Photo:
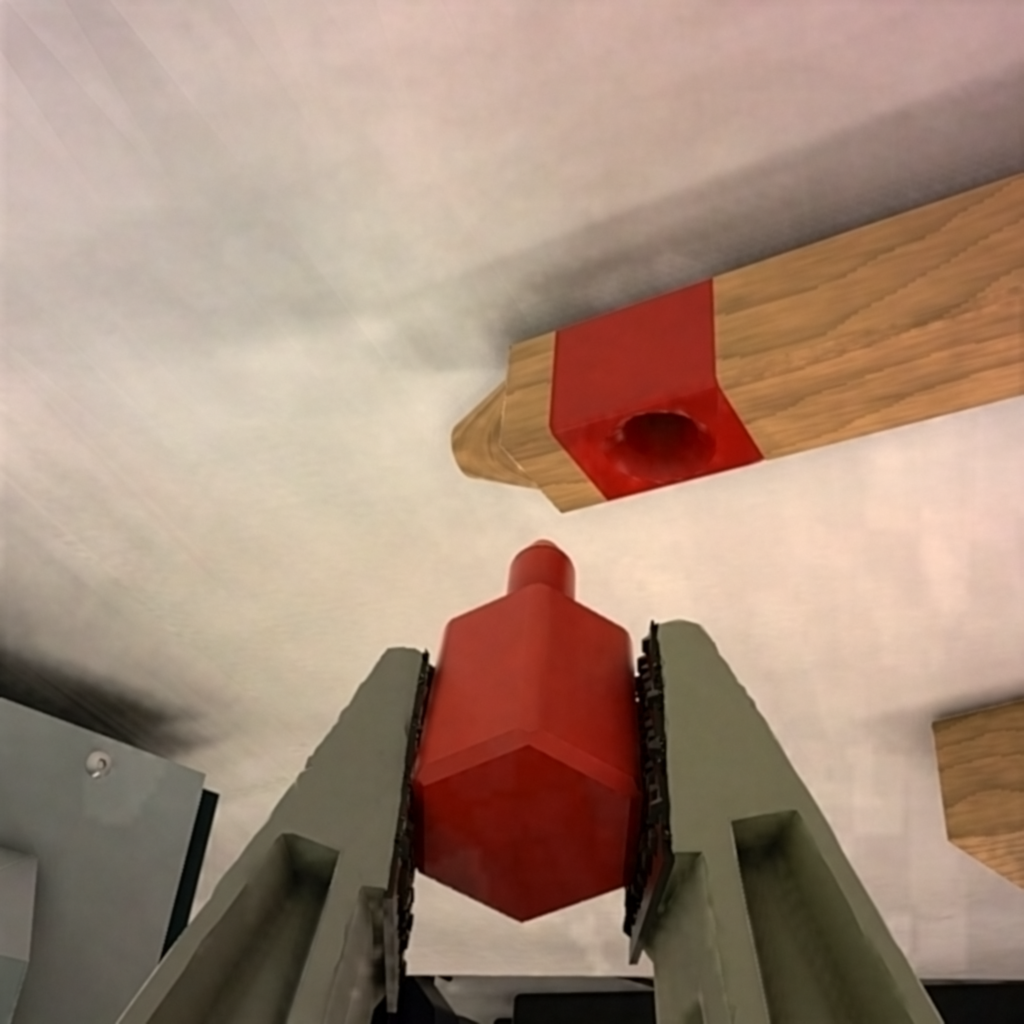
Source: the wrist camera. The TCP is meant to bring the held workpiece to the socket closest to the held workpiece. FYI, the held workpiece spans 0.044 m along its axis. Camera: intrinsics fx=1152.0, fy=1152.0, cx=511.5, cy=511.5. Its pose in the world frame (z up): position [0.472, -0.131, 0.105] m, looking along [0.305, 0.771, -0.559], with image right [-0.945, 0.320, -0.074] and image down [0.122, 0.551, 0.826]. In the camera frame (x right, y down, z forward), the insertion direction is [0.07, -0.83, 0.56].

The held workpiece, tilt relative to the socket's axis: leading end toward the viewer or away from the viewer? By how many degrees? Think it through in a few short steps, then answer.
If it were straight, the held workpiece would be seen about 58° from end-on
It's seen about 29° from end-on
Its back end leans 58 - 29 = 29° toward the viewer, so its leading end points away from the viewer
So: 29° away
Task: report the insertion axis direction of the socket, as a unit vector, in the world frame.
[0.00, 0.00, -1.00]
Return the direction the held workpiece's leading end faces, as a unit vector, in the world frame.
[0.16, 0.45, -0.88]
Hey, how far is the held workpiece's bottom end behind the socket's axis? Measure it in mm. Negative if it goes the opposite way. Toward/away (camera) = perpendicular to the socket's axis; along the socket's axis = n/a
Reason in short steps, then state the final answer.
Leading end at (543, 551), socket at (659, 447)
Gap along the axis ≈ 13.7 mm
Pushed straight in, it lands at (550, 450)
Its miss has a component of 6.4 px away from the viewer
Scale that way ≈ 5.34 px/mm
Offset = 6.4 / 5.34 = 1.2 mm
So: 1.2
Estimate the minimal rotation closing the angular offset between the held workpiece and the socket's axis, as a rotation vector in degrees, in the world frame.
[-27, 10, 0]
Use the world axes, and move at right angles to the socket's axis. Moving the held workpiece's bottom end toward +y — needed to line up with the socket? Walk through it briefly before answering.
Move to the right ≈ 12.4 mm, along [-0.96, 0.28, 0.00]
Move away from the viewer ≈ -1.2 mm, along [0.28, 0.96, 0.00]
y: 12.4 × 0.28 + -1.2 × 0.96 = 2.3 mm
So: yes
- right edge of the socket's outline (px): (711, 449)
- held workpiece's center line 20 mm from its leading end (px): (536, 655)
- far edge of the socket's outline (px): (656, 477)
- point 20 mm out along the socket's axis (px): (659, 601)
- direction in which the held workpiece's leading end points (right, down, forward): [0.06, -0.45, 0.89]
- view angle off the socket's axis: 52°
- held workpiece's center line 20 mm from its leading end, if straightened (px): (531, 722)
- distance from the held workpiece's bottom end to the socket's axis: 12.4 mm
